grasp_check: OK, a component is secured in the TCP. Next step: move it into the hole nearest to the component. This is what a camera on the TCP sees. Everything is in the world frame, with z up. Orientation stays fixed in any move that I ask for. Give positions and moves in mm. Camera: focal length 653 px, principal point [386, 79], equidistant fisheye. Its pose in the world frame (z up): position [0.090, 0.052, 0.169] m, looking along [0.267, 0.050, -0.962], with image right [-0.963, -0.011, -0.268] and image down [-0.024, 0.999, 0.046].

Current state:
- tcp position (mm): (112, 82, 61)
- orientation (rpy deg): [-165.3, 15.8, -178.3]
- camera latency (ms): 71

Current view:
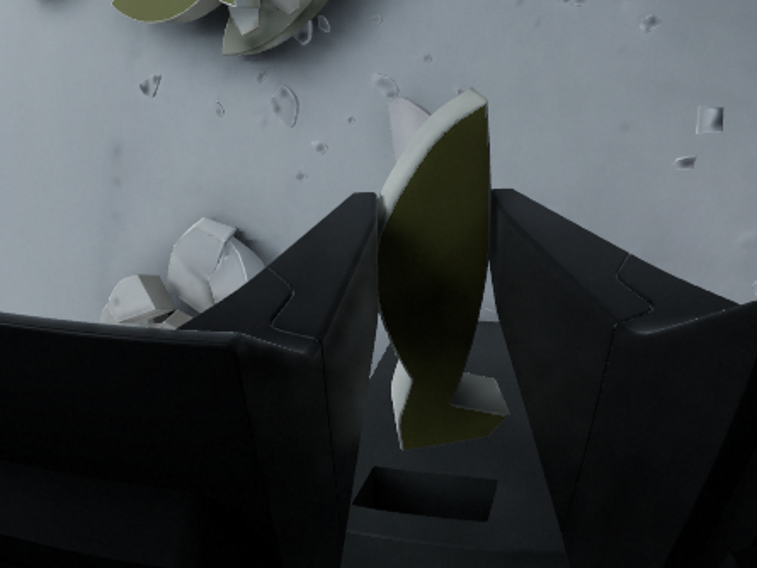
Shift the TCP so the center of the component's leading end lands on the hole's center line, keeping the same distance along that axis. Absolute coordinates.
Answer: (113, 82, 64)
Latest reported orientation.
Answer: [-165.3, 15.8, -178.3]
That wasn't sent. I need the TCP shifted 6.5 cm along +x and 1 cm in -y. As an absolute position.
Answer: (177, 72, 61)
